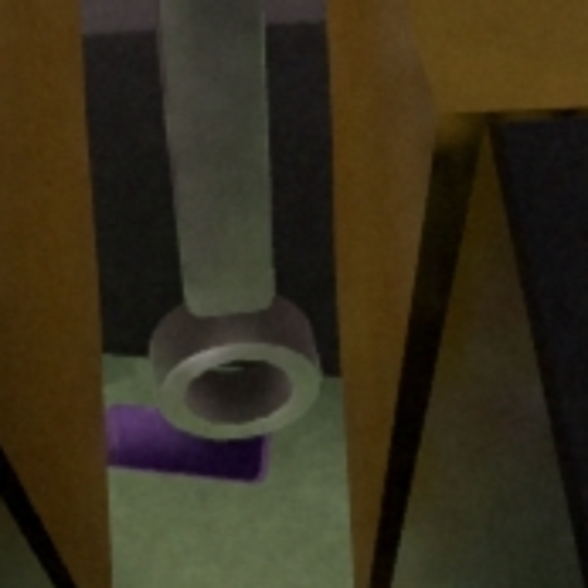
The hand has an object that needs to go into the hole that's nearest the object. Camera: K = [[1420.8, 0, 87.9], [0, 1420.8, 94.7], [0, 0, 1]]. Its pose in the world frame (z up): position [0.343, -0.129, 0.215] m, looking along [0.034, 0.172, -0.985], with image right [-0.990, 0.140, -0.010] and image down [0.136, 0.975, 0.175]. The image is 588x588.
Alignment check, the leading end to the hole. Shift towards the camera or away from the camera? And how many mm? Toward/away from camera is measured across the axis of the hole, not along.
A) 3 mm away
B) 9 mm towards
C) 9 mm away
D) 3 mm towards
A
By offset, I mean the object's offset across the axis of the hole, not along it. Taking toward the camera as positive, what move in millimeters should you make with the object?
-3 mm
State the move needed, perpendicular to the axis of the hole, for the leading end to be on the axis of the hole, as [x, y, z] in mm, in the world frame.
[5.3, -2.3, -3.3]
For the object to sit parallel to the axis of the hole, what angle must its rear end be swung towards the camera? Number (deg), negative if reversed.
-1
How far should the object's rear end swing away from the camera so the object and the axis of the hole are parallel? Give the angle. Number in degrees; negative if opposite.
1
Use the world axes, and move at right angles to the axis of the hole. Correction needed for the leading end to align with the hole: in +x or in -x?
+x
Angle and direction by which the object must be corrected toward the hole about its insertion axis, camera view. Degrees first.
14° clockwise
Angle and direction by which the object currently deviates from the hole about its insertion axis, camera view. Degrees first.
14° counterclockwise
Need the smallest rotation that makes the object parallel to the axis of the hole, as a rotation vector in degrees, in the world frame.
[1, -1, -2]
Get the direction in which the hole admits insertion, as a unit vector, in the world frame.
[0.05, 0.85, -0.53]
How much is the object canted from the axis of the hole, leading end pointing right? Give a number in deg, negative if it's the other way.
2
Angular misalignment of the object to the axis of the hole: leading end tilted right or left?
right
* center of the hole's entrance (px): (183, 442)
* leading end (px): (237, 413)
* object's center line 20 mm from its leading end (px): (228, 289)
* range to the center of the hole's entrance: 15.9 cm
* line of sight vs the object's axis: 34°
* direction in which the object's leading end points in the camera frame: [0.11, 0.72, 0.68]
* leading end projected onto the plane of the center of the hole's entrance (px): (238, 469)
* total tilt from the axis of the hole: 2°
